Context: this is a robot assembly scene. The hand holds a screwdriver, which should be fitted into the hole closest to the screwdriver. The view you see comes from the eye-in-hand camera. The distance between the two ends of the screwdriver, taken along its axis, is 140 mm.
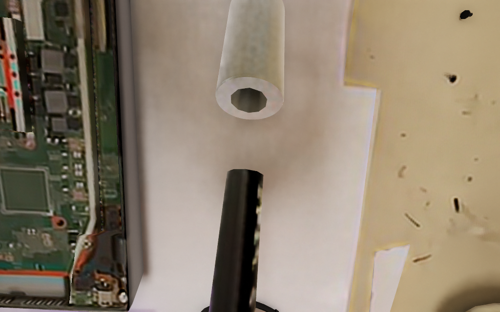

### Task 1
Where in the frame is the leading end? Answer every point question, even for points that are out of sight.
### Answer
[245, 173]
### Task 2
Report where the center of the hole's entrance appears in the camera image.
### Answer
[249, 101]
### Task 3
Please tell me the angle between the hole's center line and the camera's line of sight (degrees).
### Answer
52.8°
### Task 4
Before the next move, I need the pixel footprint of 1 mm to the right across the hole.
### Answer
3.3
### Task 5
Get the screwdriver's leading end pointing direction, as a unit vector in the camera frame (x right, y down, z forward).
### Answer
[0.09, -0.96, 0.28]
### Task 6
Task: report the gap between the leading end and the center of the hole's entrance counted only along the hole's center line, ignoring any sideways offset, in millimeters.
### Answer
22.9 mm
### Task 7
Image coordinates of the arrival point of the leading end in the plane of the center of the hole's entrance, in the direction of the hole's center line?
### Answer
[251, 101]
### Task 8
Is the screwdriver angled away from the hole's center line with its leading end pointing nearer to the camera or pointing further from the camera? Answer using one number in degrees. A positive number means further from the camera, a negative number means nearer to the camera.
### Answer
-6.8
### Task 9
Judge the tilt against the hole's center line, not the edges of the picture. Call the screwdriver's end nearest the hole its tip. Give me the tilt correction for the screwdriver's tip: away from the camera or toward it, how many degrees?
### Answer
Away from the camera, 6.8°
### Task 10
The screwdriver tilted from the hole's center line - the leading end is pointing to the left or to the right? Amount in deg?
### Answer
Right, 0.6°
